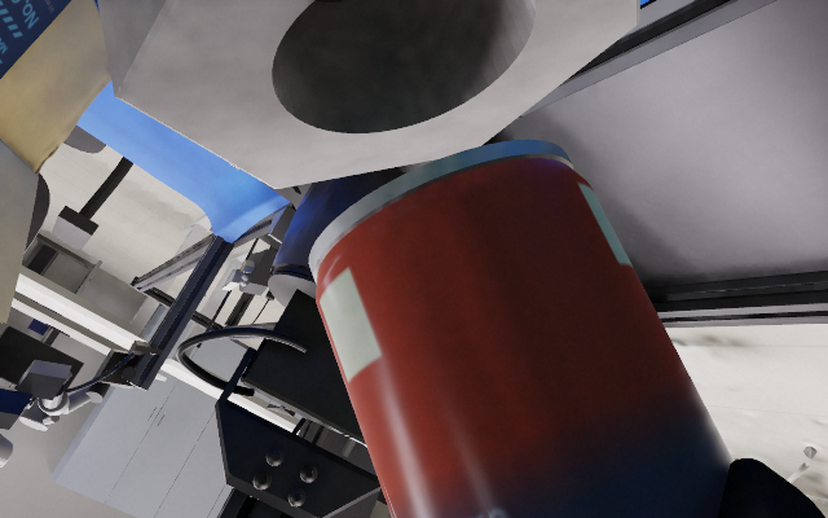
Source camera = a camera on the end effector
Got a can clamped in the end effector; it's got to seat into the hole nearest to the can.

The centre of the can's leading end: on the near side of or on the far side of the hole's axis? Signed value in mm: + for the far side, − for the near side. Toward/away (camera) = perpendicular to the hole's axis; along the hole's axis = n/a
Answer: 1

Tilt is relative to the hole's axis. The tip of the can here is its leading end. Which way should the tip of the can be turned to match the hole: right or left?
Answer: Right

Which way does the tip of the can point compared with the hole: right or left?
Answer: Left

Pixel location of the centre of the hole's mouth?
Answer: (406, 58)

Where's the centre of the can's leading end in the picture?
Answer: (440, 220)

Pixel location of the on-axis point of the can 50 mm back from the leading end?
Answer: (557, 490)

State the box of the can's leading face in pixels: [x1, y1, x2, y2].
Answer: [308, 139, 568, 283]

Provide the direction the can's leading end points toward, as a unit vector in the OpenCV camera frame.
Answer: [-0.36, -0.88, 0.30]

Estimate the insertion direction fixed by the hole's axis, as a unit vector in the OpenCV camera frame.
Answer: [-0.29, -0.91, 0.30]

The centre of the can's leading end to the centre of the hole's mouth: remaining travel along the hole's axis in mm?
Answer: 35 mm

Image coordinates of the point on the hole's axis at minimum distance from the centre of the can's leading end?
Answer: (460, 213)

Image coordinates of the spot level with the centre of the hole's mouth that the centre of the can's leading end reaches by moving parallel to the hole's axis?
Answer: (388, 66)
